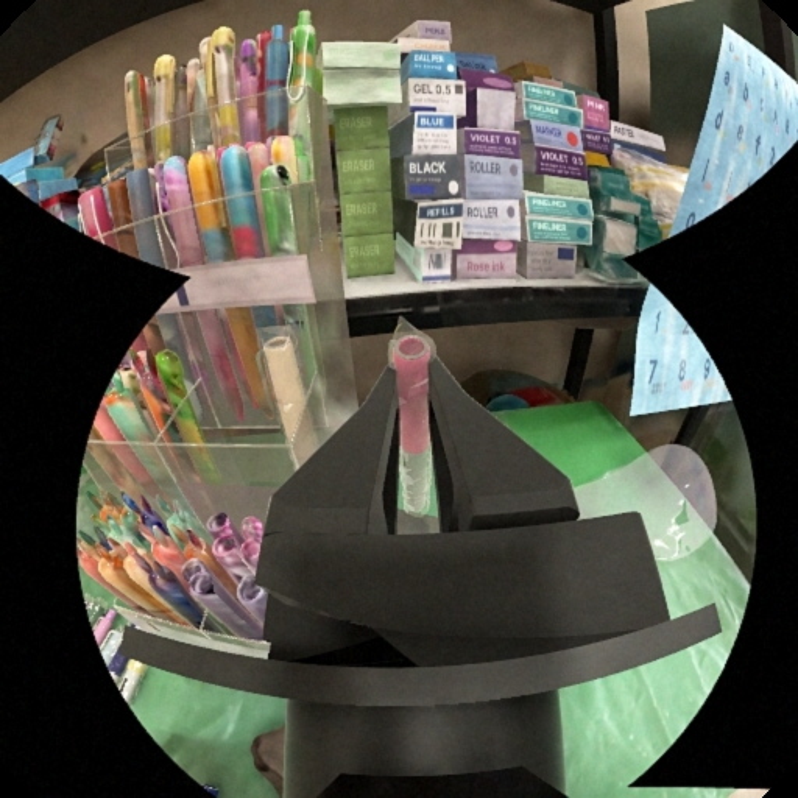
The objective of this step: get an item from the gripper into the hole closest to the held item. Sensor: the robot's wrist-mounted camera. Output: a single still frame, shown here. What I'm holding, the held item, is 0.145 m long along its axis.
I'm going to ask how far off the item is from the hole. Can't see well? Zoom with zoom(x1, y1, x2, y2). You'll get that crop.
zoom(330, 370, 520, 560)
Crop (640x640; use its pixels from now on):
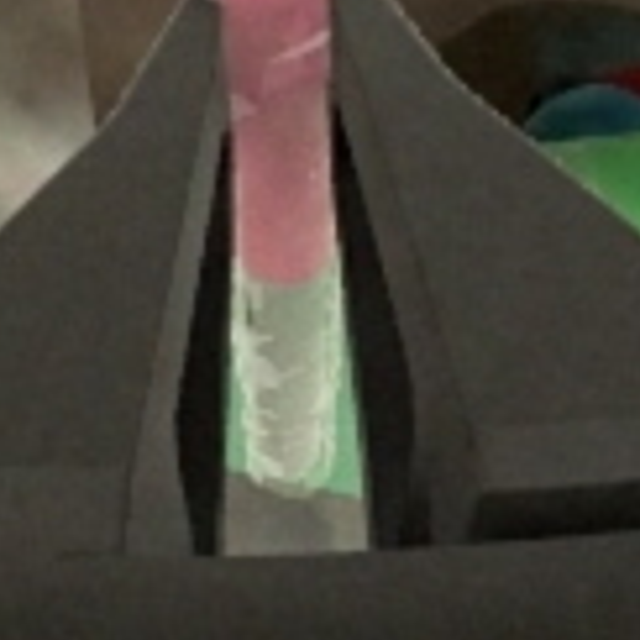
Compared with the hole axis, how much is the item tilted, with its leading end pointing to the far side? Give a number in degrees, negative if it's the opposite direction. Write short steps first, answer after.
Leading end at (291, 459)
50 mm back along its center line: (287, 342)
If it were straight, that would be at (287, 267)
The difference has a component of 65.8 px to the near side
At about 4.54 px/mm, that's 65.8 / 4.54 = 14.5 mm
Its top leans asin(14.5 / 50) = 17° that way, so its leading end points to the far side
So: 17
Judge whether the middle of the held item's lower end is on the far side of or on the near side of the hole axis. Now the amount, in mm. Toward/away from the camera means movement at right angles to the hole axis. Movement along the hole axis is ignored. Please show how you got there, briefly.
Leading end at (291, 459), hole at (293, 543)
Gap along the axis ≈ 24.2 mm
Pushed straight in, it lands at (292, 531)
Its miss has a component of 12.1 px to the far side
Scale that way ≈ 4.05 px/mm
Offset = 12.1 / 4.05 = 3.0 mm
So: far side, 3.0 mm
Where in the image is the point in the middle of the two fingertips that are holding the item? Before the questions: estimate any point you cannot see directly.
(275, 7)
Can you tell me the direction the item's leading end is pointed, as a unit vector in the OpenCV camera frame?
[0.05, 0.61, 0.79]
